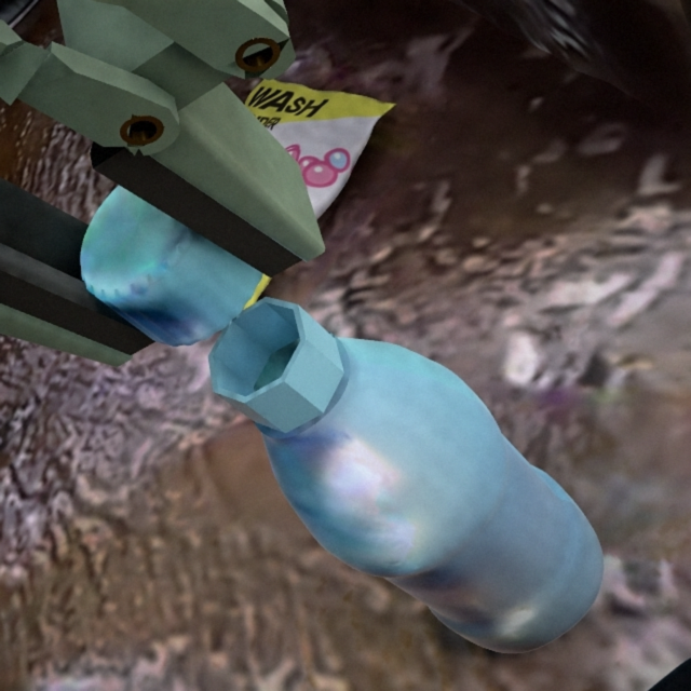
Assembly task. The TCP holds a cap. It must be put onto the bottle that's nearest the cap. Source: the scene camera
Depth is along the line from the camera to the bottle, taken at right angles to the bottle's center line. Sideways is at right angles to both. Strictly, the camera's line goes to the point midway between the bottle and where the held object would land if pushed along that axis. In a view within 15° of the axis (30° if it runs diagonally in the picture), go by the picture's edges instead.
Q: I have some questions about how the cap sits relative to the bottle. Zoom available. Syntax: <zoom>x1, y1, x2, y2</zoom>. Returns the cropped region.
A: <zoom>90, 120, 440, 470</zoom>
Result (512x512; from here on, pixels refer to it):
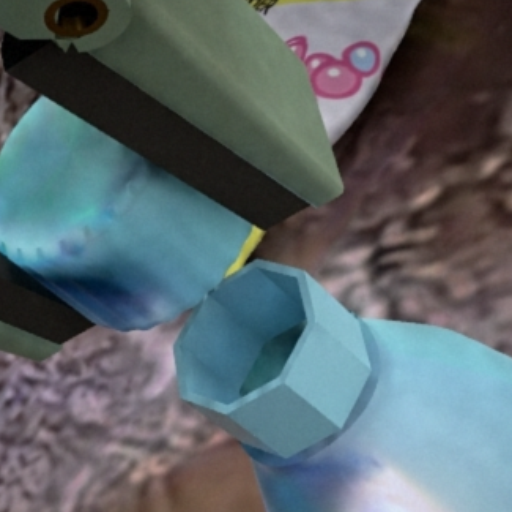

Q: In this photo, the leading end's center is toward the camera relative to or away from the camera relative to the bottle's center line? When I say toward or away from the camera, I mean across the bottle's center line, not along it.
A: toward

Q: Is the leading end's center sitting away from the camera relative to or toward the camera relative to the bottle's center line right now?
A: toward
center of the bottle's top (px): x=241, y=334
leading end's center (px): x=167, y=230
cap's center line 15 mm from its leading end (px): x=94, y=171
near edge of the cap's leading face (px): x=225, y=278
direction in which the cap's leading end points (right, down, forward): [0.52, 0.46, 0.72]
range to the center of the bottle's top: 21.6 cm
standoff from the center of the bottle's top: 25.3 mm
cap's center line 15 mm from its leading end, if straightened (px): x=96, y=170
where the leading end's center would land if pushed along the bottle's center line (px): x=270, y=319
